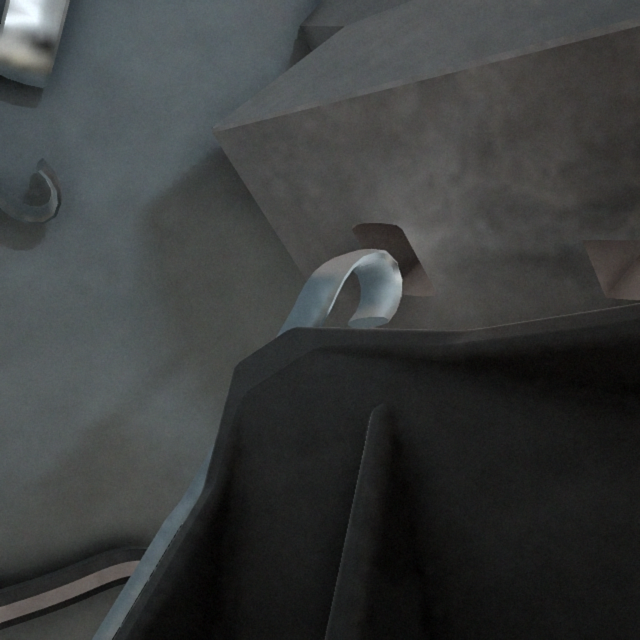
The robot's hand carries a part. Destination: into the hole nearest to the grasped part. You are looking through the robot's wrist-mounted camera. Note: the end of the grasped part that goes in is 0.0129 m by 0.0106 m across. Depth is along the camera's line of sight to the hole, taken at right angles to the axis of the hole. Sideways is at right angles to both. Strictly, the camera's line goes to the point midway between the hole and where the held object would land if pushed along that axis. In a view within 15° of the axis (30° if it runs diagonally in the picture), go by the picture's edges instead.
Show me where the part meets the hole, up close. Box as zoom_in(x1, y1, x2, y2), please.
zoom_in(290, 160, 490, 360)
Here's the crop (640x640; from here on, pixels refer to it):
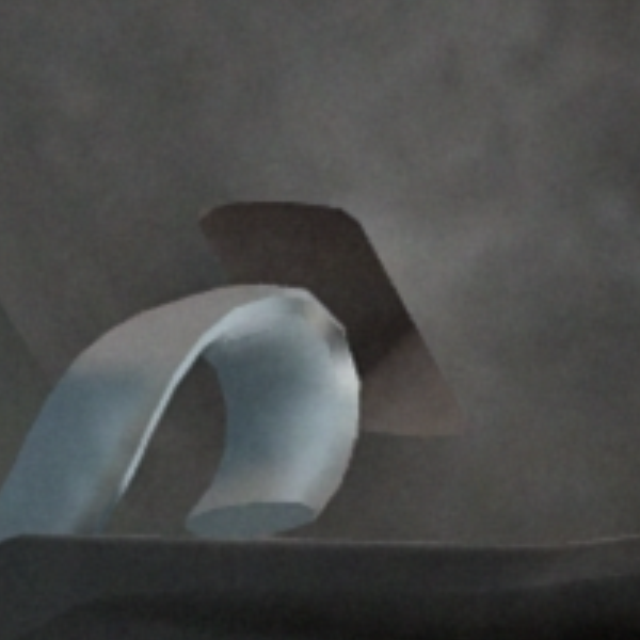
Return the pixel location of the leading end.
[270, 318]
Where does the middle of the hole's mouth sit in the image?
[330, 321]
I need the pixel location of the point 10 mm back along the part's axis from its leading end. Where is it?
[185, 466]
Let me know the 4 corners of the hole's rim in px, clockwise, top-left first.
[186, 203], [347, 200], [479, 442], [315, 425]
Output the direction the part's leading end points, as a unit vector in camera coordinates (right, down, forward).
[0.46, -0.78, 0.41]
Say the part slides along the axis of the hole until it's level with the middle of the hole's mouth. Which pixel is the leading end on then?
[278, 310]
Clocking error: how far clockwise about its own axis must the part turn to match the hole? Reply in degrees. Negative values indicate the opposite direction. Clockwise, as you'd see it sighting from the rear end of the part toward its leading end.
8
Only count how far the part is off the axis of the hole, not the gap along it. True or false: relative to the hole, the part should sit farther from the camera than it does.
False
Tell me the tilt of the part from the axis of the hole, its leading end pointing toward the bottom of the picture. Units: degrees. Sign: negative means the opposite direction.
-13
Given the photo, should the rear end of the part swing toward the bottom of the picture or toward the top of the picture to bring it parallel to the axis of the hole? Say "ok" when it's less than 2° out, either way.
Up
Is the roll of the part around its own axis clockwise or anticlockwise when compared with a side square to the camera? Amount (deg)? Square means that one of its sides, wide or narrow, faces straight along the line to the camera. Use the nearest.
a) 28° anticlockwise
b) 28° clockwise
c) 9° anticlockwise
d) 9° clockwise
b
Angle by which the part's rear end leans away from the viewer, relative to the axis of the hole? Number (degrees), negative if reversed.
-2
